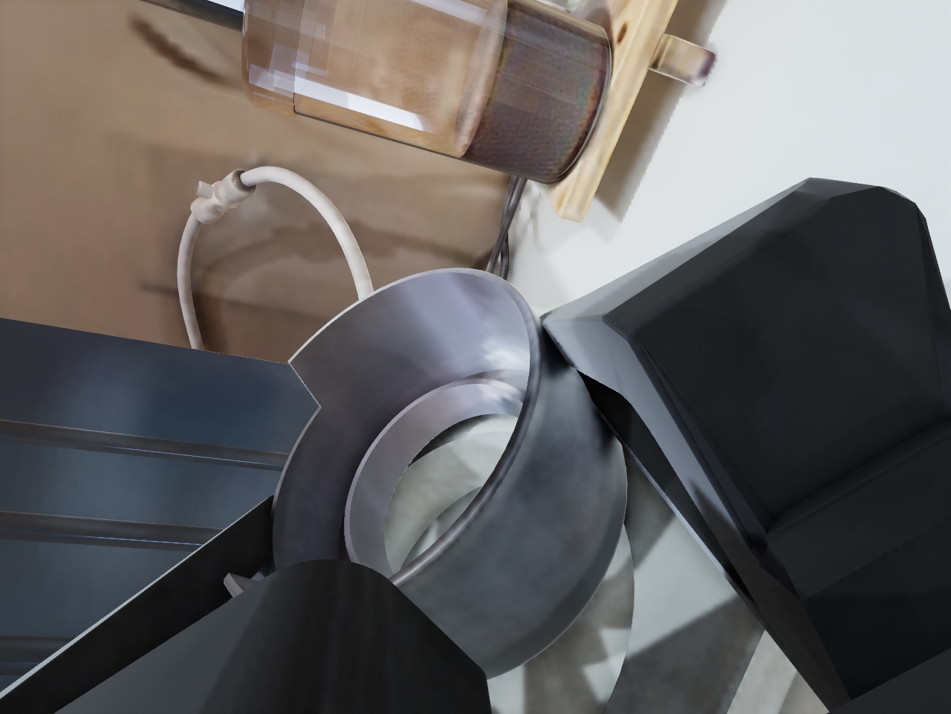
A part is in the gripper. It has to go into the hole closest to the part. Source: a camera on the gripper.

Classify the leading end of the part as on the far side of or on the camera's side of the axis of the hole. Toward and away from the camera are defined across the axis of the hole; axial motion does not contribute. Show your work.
Leading end at x=468, y=501, hole at x=457, y=586
Gap along the axis ≈ 4.6 mm
Pushed straight in, it lands at x=478, y=510
Its miss has a component of 24.7 px away from the camera
Scale that way ≈ 3.72 px/mm
Offset = 24.7 / 3.72 = 6.6 mm
Answer: Far side

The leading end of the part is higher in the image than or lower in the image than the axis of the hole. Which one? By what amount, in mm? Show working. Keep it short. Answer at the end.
Leading end at x=468, y=501, hole at x=457, y=586
Gap along the axis ≈ 4.6 mm
Pushed straight in, it lands at x=478, y=510
Its miss has a component of 74.1 px up in the image
Scale that way ≈ 4.84 px/mm
Offset = 74.1 / 4.84 = 15.3 mm
Answer: 15.3 mm higher

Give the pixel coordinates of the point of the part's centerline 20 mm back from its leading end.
x=415, y=457

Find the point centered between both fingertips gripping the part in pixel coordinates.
x=420, y=431

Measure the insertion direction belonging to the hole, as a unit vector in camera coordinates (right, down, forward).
[0.50, 0.59, 0.64]

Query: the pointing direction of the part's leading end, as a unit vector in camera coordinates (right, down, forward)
[0.50, 0.59, 0.63]

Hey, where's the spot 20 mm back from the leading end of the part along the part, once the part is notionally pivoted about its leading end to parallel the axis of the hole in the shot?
x=416, y=457
